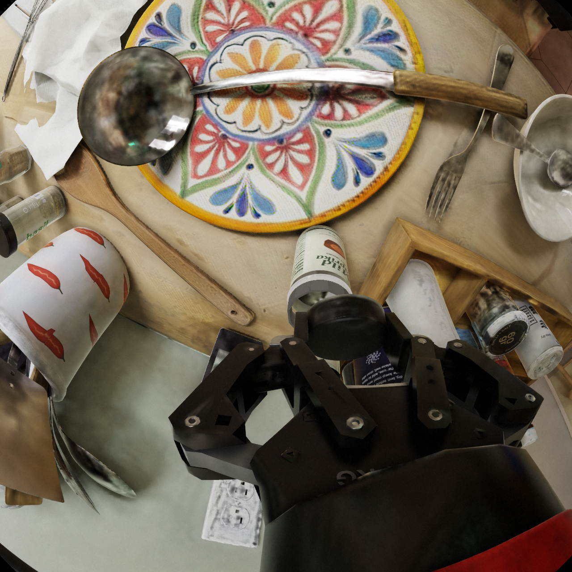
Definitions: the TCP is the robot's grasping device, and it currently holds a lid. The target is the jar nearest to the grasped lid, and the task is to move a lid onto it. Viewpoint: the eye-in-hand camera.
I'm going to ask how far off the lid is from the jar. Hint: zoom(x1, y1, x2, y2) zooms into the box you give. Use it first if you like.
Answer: zoom(280, 230, 460, 410)
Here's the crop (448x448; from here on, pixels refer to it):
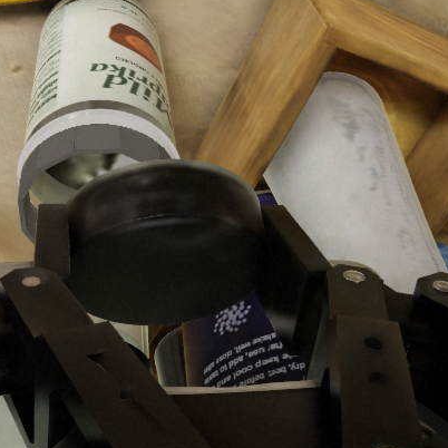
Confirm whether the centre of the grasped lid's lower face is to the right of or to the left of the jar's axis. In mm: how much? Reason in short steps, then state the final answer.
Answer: Leading end at [160, 224], jar at [99, 214]
Gap along the axis ≈ 12.5 mm
Pushed straight on, it lands at [157, 193]
Its miss has a component of 58.3 px right
Scale that way ≈ 3.7 px/mm
Offset = 58.3 / 3.7 = 15.8 mm
Final answer: 15.8 mm right
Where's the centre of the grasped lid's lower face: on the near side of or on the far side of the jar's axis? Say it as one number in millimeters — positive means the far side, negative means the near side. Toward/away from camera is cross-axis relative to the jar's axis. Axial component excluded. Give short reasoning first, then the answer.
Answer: Leading end at [160, 224], jar at [99, 214]
Gap along the axis ≈ 12.5 mm
Pushed straight on, it lands at [157, 193]
Its miss has a component of 18.1 px to the near side
Scale that way ≈ 2.8 px/mm
Offset = 18.1 / 2.8 = 6.5 mm
Final answer: -6.5
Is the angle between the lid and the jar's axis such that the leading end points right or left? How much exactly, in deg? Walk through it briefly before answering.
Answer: Leading end at [160, 224]
10 mm back along its center line: [163, 258]
If it were straight, that would be at [162, 253]
The difference has a component of 1.1 px right
At about 4.1 px/mm, that's 1.1 / 4.1 = 0.3 mm
Its rear end leans asin(0.3 / 10) = 2° that way, so its leading end points left
Final answer: 2 degrees left
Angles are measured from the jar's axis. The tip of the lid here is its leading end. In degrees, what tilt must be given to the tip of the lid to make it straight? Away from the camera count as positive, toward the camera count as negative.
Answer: +12°
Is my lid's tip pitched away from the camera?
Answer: No.
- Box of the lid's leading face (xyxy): [58, 157, 260, 277]
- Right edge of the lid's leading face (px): [259, 216]
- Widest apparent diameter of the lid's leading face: 202 px
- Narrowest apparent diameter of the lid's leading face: 117 px
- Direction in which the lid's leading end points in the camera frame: [0.04, -0.73, 0.68]
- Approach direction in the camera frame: [0.10, -0.58, 0.81]
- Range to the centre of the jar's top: 18.5 cm
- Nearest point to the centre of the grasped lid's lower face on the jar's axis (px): [99, 246]
